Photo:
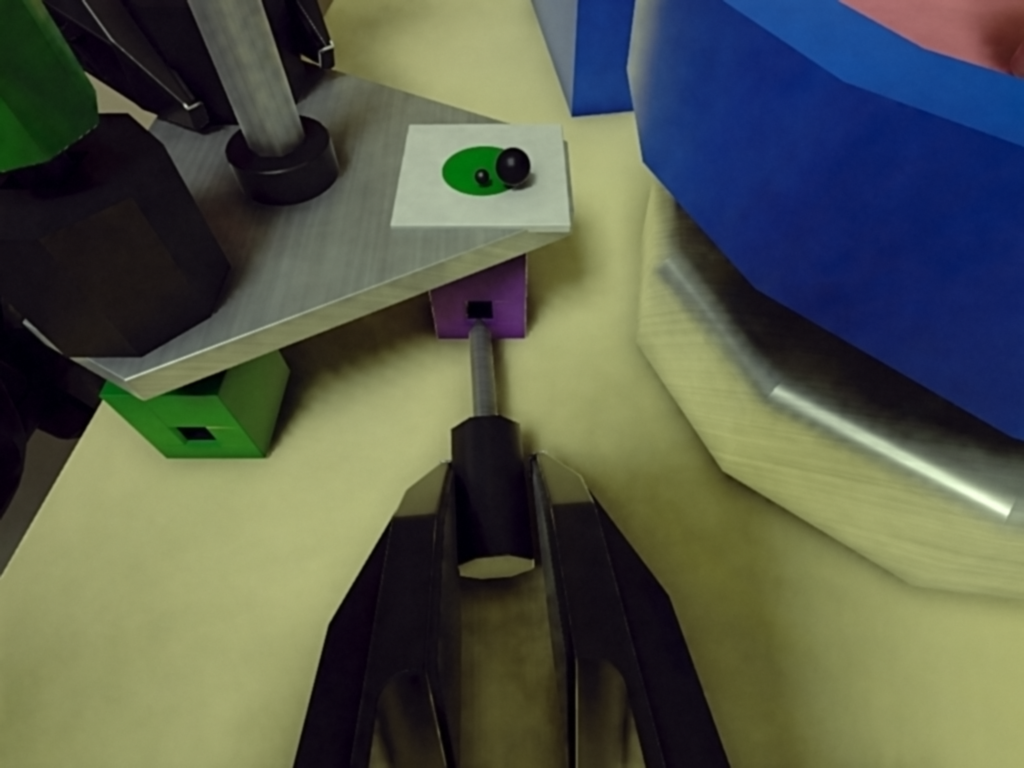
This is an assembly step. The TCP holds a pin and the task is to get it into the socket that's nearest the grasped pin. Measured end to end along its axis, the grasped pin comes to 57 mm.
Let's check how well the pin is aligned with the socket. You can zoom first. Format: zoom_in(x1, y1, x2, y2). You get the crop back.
zoom_in(410, 280, 570, 440)
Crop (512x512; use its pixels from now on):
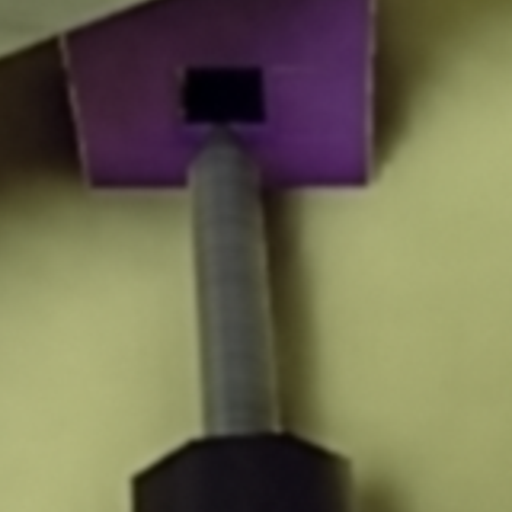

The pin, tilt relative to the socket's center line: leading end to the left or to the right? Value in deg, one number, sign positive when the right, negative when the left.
-5

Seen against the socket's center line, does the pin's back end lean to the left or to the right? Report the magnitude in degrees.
Right, 5°

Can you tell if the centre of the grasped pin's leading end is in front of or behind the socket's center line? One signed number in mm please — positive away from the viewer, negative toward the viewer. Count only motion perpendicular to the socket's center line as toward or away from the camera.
0

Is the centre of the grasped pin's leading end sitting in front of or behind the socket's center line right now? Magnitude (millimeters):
0 mm

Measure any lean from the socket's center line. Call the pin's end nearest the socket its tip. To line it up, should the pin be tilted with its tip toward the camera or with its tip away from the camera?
Tilt it 2° with its tip away from the camera.

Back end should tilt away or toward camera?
toward
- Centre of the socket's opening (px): (221, 102)
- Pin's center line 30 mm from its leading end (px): (244, 495)
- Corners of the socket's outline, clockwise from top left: (175, 73), (260, 72), (265, 130), (184, 131)
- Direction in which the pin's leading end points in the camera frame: [-0.08, -0.84, 0.54]
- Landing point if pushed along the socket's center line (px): (222, 100)
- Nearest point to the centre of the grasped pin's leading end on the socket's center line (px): (220, 131)
